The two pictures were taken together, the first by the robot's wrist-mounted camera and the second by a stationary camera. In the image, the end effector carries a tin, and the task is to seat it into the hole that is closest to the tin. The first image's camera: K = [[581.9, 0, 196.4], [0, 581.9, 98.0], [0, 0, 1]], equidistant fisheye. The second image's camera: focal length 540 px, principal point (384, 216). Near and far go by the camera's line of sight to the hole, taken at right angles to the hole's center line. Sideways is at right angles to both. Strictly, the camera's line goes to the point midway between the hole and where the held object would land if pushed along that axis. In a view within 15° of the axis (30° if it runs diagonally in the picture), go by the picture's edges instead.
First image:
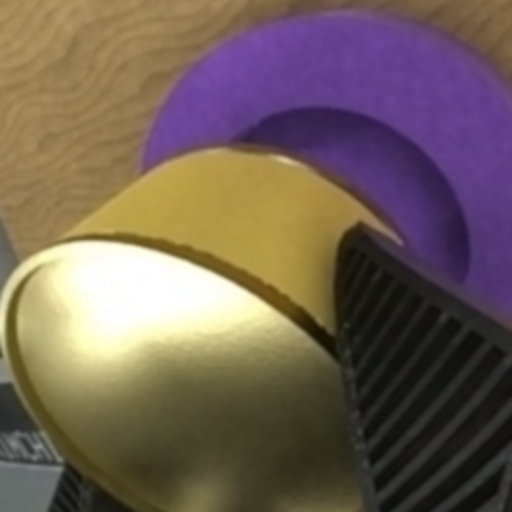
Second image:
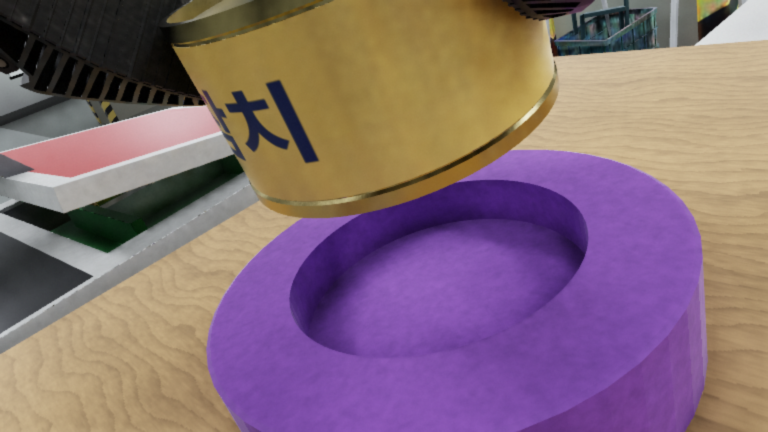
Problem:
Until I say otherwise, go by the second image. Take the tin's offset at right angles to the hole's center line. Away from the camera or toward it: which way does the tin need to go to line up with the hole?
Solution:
toward
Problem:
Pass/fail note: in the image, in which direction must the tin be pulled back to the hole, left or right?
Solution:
Left
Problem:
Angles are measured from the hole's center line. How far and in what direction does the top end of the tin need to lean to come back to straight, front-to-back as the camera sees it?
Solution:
5.6° away from the camera
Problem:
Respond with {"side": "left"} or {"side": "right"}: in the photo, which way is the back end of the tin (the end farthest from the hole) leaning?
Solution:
{"side": "left"}
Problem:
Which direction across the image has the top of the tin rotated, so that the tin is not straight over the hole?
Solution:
Left
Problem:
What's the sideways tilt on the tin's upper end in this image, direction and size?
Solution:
Left, 3.7°
